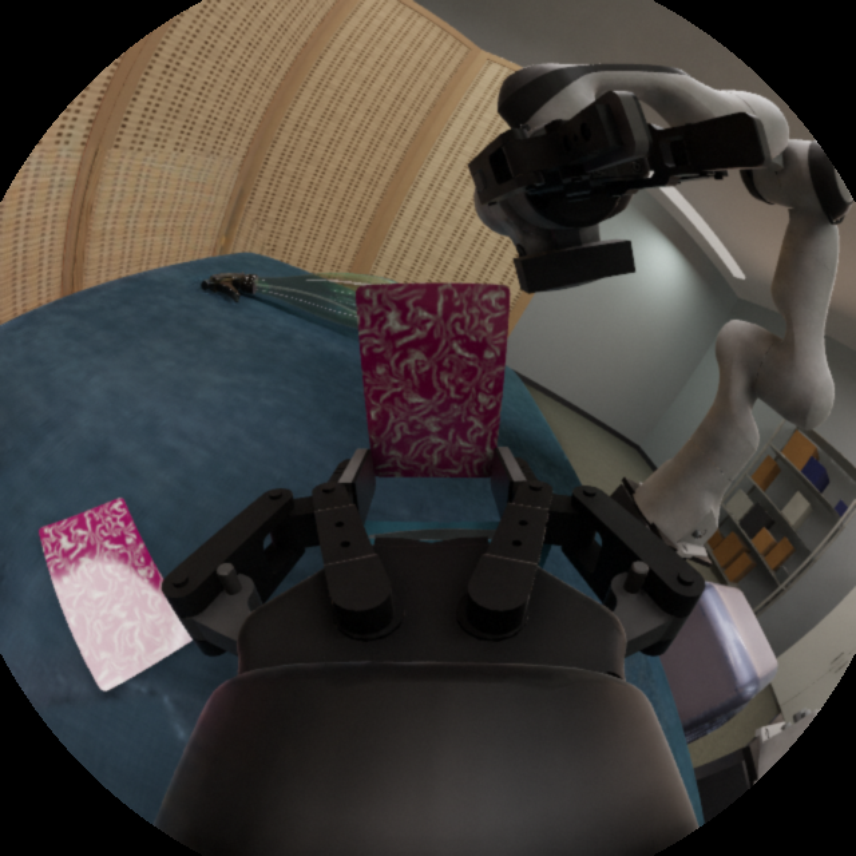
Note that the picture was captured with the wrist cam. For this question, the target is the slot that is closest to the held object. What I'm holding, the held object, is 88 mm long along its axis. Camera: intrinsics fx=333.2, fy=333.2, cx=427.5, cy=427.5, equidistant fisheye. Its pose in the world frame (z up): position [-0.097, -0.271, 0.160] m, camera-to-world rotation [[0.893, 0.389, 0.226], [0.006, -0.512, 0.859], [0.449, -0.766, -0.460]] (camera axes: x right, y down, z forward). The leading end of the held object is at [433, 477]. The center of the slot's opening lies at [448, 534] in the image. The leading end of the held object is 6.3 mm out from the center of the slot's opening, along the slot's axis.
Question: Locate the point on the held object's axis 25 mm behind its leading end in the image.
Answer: [433, 432]
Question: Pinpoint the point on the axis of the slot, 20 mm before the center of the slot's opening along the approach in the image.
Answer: [450, 499]
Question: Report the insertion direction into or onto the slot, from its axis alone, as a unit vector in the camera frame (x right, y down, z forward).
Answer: [0.01, 0.86, 0.51]
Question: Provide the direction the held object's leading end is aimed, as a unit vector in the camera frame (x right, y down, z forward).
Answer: [0.01, 0.86, 0.50]
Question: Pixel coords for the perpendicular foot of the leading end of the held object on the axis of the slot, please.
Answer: [449, 524]
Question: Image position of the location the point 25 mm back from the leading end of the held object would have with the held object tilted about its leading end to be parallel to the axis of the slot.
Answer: [433, 432]
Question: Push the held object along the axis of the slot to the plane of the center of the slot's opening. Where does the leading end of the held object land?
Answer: [433, 487]
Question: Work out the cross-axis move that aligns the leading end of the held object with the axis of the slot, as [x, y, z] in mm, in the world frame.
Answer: [5.5, -30.2, 2.8]
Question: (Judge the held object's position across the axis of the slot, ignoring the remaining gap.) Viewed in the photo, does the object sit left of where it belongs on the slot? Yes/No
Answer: Yes
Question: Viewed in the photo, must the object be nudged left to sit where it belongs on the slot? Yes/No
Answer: No
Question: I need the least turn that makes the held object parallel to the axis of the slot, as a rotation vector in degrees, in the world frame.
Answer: [0, 0, 0]
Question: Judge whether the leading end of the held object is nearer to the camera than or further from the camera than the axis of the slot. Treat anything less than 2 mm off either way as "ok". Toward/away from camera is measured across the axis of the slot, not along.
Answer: Further
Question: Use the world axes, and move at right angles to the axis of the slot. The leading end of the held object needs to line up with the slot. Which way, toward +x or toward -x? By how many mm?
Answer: 6 mm +x
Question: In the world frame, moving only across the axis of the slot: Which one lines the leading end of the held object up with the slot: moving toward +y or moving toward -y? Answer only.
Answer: -y
